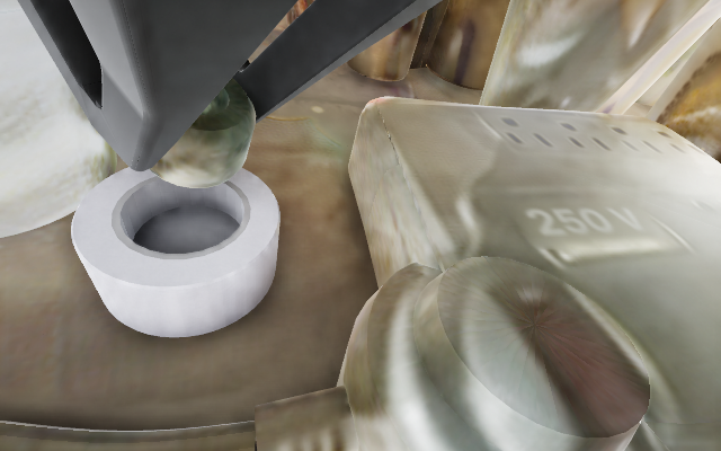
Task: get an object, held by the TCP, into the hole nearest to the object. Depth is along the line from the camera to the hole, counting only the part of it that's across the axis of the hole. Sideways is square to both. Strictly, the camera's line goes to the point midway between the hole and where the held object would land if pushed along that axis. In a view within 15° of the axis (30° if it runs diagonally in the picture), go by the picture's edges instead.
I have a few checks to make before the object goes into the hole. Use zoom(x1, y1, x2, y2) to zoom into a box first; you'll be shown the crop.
zoom(60, 70, 290, 300)
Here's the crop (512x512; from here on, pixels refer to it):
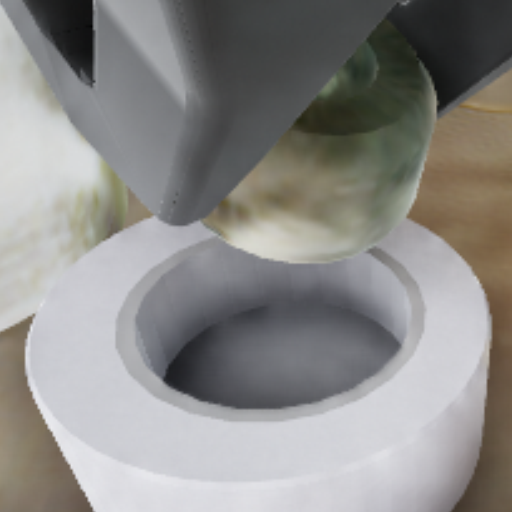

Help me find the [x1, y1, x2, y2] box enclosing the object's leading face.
[168, 100, 408, 267]

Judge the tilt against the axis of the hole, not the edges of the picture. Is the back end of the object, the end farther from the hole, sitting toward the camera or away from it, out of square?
Toward the camera

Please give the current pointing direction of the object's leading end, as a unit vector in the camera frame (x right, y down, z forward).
[-0.43, 0.51, 0.75]

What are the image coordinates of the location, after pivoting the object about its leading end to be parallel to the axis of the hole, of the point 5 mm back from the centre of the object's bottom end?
x=290, y=138

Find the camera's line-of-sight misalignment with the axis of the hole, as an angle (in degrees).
46

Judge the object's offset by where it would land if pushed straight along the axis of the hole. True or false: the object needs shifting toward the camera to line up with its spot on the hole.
True

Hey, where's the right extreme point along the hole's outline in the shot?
x=410, y=299

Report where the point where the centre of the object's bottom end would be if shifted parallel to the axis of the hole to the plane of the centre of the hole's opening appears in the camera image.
x=303, y=229

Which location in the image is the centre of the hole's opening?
x=280, y=313

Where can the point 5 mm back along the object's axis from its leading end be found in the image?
x=299, y=146

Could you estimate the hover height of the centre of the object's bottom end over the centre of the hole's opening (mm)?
7

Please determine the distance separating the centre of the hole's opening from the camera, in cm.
8.7 cm

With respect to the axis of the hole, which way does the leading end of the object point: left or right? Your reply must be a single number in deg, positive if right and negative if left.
-8

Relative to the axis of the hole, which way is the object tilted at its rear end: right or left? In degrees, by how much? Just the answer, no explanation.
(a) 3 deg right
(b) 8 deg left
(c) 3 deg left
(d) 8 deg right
d

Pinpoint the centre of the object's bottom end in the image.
x=296, y=179

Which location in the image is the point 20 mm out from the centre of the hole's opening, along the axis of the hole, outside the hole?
x=250, y=139

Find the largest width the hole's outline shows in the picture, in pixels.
279

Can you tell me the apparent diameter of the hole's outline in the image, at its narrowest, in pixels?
174
